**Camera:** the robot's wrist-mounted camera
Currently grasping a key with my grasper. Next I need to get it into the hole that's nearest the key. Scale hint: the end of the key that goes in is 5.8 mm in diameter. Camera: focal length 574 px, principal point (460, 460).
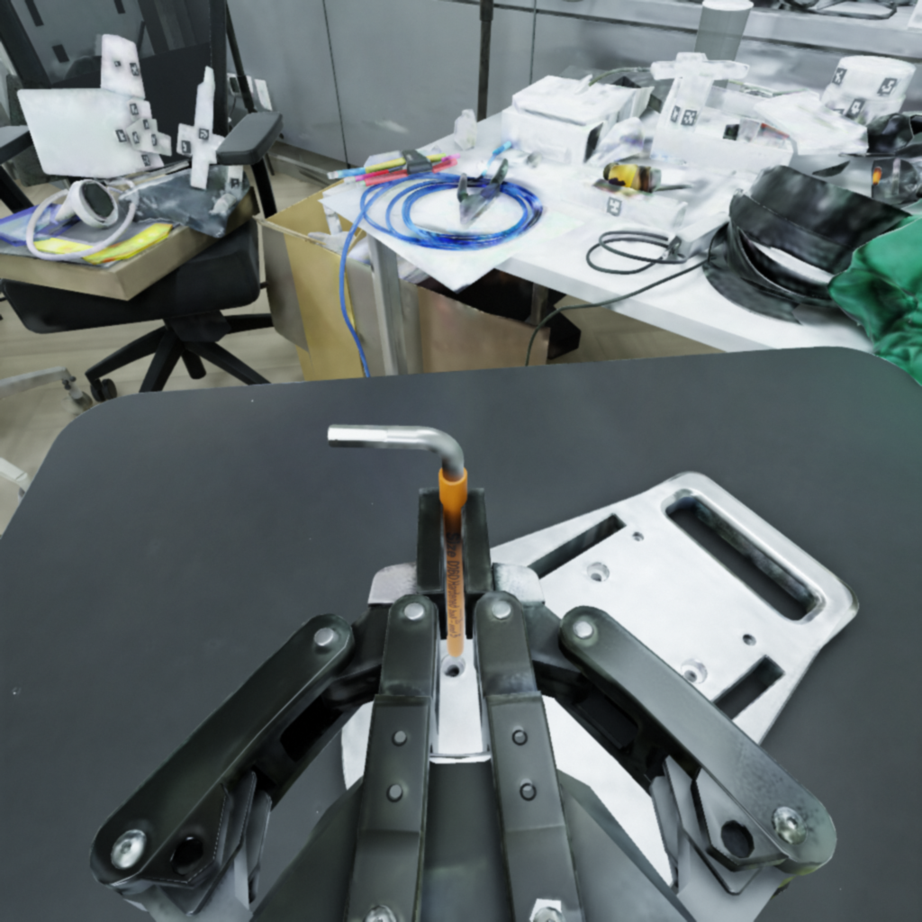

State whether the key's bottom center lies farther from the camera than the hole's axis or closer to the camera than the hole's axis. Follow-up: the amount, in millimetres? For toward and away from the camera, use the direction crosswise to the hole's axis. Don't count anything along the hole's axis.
Closer, 9.9 mm

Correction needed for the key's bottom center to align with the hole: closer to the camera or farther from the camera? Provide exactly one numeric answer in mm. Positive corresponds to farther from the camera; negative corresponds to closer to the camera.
9.9

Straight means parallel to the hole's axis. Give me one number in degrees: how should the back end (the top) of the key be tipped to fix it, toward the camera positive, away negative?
-5°

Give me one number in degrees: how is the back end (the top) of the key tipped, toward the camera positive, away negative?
+5°

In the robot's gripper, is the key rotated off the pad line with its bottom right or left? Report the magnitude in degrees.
Left, 1 degree
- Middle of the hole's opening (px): (452, 665)
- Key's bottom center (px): (455, 657)
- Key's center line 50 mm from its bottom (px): (454, 612)
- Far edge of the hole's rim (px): (452, 654)
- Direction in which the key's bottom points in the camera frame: [0.00, 0.62, 0.79]
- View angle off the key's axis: 19 degrees
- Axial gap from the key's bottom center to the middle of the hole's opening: 31.0 mm
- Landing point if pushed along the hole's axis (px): (456, 684)
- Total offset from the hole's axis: 10.0 mm
